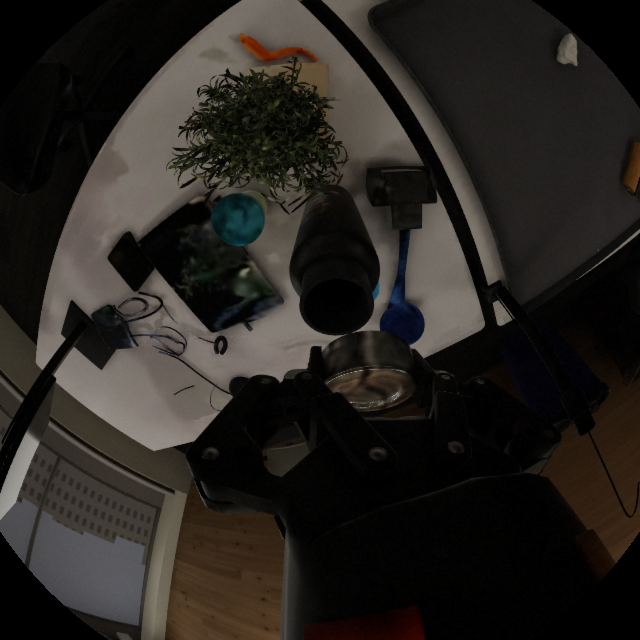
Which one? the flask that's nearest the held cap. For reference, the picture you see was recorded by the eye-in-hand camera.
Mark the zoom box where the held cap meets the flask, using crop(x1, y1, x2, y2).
crop(230, 230, 450, 450)
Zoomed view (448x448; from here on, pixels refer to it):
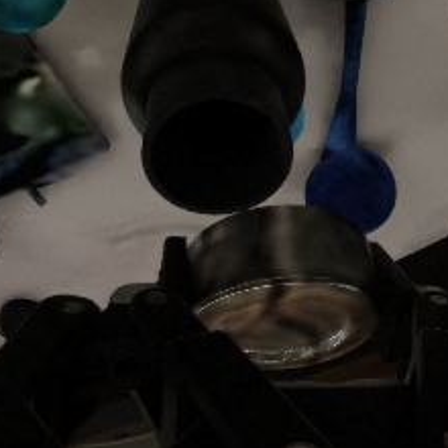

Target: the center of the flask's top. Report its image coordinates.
[217, 158]

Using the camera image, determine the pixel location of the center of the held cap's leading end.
[277, 263]

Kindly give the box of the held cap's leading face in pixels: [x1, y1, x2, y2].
[183, 202, 369, 308]

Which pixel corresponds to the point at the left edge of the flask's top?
[141, 168]

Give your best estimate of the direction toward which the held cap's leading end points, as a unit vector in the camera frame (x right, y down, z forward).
[0.02, -0.74, 0.67]

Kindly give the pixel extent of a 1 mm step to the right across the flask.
3.2

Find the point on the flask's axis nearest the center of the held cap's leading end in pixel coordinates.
[221, 218]

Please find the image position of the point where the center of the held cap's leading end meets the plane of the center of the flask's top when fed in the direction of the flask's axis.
[267, 202]

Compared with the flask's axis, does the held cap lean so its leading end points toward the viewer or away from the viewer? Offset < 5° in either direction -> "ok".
toward

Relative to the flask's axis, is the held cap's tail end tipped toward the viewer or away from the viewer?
away

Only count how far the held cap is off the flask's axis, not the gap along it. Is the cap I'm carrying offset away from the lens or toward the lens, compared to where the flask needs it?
It's offset away from the lens.

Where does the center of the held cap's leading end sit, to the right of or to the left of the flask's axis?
right

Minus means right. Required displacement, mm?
14 mm

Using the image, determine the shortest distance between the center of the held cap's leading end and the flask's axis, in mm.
25
